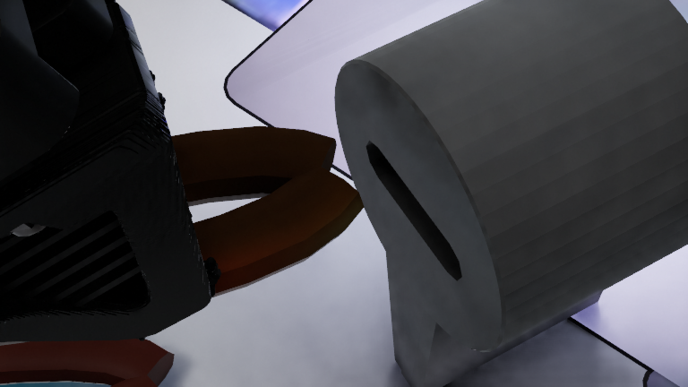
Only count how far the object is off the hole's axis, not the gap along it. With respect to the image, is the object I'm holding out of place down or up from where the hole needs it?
up
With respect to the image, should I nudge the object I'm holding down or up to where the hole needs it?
down
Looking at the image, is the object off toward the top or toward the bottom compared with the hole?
It's off toward the top of the image.
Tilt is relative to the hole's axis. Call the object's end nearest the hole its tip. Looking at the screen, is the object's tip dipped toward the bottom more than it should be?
Yes
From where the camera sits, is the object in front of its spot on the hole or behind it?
in front
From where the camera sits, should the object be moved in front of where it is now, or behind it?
behind
